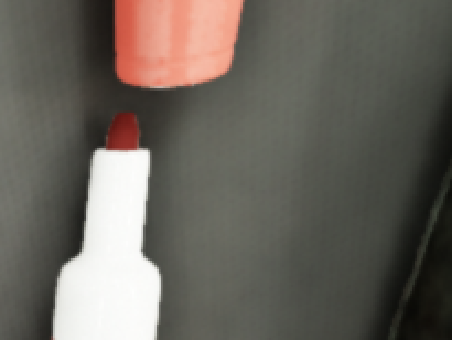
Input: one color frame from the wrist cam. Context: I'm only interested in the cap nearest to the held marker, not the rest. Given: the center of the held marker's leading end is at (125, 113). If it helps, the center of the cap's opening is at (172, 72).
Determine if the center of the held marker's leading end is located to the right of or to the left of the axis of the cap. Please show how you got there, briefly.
Leading end at (125, 113), cap at (172, 72)
Gap along the axis ≈ 6.3 mm
Pushed straight in, it lands at (127, 67)
Its miss has a component of 45.5 px left
Scale that way ≈ 7.18 px/mm
Offset = 45.5 / 7.18 = 6.3 mm
Answer: left

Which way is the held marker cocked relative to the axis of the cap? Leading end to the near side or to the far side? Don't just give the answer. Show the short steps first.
Leading end at (125, 113)
30 mm back along its center line: (106, 309)
If it were straight, that would be at (116, 293)
The difference has a component of 20.5 px to the near side
At about 2.77 px/mm, that's 20.5 / 2.77 = 7.4 mm
Its rear end leans asin(7.4 / 30) = 14° that way, so its leading end points to the far side
Answer: far side

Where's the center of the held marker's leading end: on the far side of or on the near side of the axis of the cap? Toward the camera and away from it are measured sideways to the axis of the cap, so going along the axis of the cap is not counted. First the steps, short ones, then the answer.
Leading end at (125, 113), cap at (172, 72)
Gap along the axis ≈ 6.3 mm
Pushed straight in, it lands at (127, 67)
Its miss has a component of 7.9 px to the far side
Scale that way ≈ 1.87 px/mm
Offset = 7.9 / 1.87 = 4.2 mm
Answer: far side
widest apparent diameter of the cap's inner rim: 99 px
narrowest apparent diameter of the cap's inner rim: 26 px
